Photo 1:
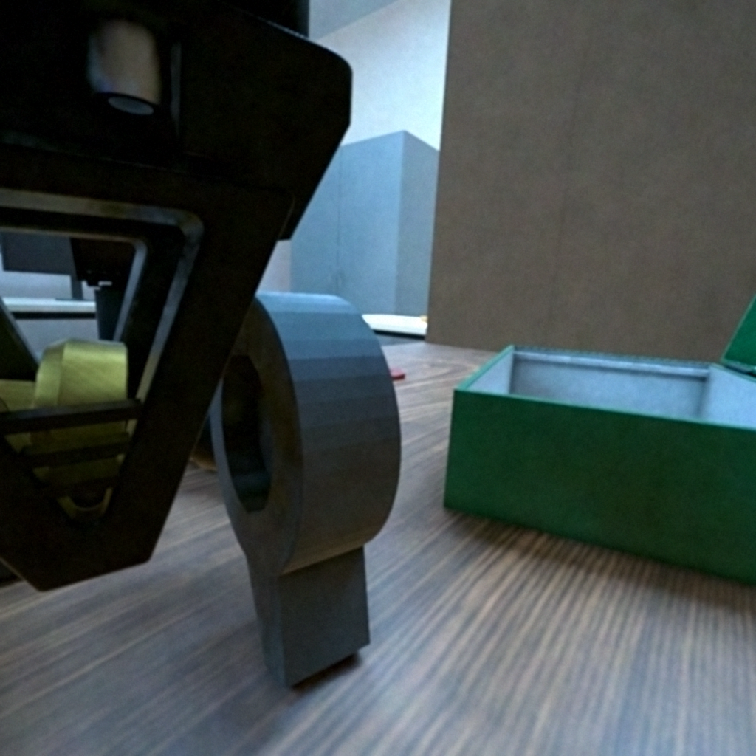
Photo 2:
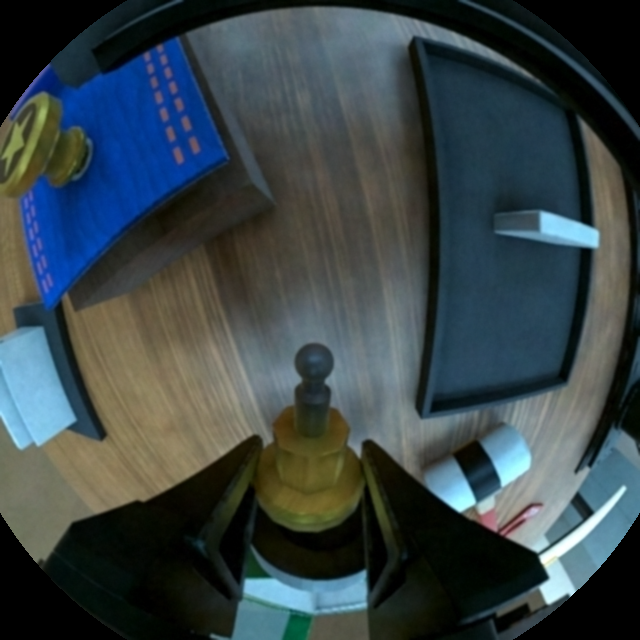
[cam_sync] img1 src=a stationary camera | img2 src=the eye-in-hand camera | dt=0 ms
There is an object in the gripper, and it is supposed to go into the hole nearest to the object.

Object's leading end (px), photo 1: [114, 440]
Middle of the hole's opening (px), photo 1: [242, 431]
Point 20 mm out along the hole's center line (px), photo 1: [151, 444]
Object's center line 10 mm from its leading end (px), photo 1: [50, 441]
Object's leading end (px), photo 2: [308, 484]
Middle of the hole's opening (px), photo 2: [321, 511]
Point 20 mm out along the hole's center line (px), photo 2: [323, 487]
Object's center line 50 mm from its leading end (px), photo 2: [313, 381]
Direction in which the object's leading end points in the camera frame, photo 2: [-0.05, 0.90, 0.42]
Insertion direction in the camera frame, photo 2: [-0.04, 0.96, 0.28]
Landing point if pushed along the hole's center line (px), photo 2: [307, 518]
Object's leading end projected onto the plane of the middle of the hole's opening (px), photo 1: [250, 423]

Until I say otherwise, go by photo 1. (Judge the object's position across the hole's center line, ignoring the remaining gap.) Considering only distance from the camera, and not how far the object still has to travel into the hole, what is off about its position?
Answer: It is too close to the camera

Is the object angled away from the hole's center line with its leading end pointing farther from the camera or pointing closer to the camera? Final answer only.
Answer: Farther

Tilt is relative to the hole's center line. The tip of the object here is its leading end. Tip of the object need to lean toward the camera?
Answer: Yes

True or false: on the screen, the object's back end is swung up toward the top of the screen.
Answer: True

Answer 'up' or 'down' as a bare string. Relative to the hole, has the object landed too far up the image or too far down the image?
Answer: up

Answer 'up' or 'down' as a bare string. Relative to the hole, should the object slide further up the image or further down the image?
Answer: down
